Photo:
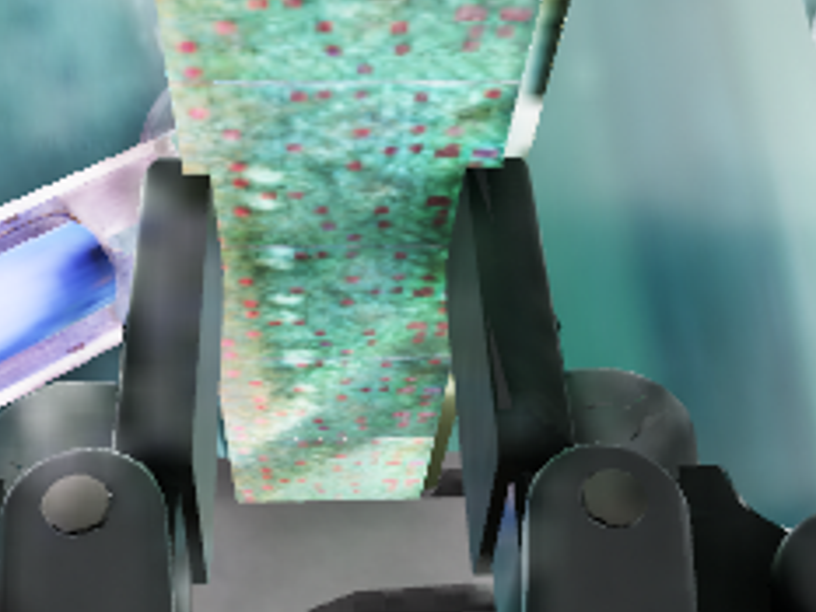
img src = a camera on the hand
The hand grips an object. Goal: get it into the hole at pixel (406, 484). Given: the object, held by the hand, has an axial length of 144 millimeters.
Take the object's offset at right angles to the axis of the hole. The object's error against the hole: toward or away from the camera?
Toward
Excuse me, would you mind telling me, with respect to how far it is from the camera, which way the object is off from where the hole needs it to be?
Too near the camera
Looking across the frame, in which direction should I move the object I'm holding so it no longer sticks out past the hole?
To the right.
